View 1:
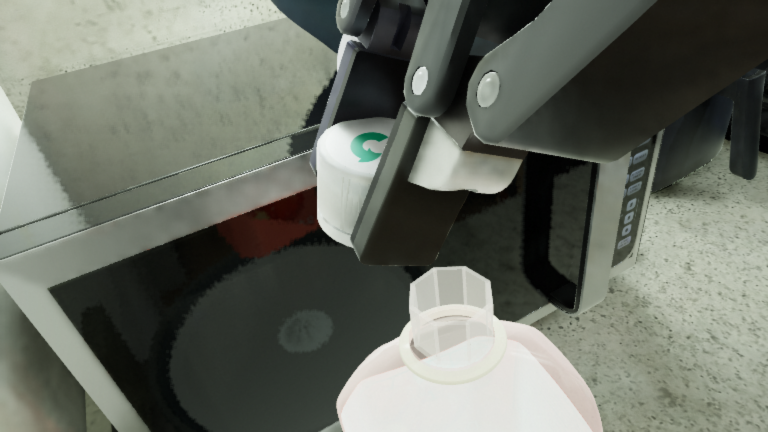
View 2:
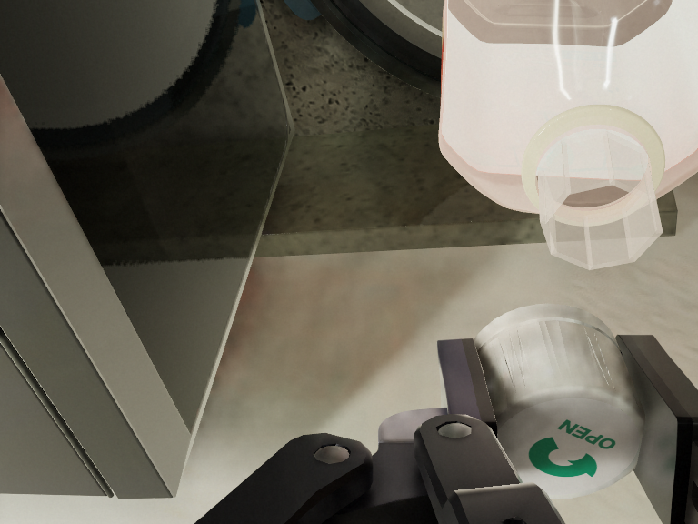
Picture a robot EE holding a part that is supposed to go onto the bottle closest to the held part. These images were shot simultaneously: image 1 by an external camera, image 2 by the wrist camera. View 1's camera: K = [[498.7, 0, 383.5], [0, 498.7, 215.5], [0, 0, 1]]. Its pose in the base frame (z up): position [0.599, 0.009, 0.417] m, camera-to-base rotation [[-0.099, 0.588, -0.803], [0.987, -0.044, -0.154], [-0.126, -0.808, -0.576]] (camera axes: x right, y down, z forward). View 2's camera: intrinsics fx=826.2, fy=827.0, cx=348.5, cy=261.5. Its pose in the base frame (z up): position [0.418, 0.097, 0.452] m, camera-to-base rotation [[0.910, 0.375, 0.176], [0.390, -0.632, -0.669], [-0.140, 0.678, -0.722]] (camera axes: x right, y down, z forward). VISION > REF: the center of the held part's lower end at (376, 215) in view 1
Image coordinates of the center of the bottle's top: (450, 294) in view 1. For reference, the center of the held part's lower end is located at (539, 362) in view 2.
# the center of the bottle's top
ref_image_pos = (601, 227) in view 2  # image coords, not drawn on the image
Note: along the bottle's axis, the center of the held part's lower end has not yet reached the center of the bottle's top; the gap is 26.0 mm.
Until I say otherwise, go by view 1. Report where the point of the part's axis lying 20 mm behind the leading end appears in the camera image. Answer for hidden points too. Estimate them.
(379, 153)

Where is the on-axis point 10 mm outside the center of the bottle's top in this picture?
(448, 268)

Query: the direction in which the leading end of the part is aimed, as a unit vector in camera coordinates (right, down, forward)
[-0.04, 0.77, 0.64]

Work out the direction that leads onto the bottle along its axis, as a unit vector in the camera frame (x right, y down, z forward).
[0.13, 0.81, 0.58]

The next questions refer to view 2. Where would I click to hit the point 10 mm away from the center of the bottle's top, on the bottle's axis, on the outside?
(605, 259)

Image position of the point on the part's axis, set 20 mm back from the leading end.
(557, 436)

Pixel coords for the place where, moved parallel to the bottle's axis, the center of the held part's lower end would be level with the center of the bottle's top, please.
(536, 274)

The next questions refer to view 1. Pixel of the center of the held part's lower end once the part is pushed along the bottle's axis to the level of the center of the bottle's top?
(388, 285)

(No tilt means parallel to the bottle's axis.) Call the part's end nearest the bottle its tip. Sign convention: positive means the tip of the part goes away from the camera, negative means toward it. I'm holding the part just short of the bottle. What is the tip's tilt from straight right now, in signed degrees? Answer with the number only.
4

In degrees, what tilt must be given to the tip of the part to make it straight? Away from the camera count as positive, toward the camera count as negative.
-4°

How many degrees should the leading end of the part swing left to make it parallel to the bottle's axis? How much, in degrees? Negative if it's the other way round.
-9

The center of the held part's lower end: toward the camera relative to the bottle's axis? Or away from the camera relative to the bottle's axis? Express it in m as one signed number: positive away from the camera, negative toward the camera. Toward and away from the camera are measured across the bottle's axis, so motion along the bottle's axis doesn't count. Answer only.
0.0066

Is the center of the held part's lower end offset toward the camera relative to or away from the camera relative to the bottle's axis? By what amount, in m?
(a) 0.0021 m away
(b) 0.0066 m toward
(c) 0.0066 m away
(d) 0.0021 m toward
c
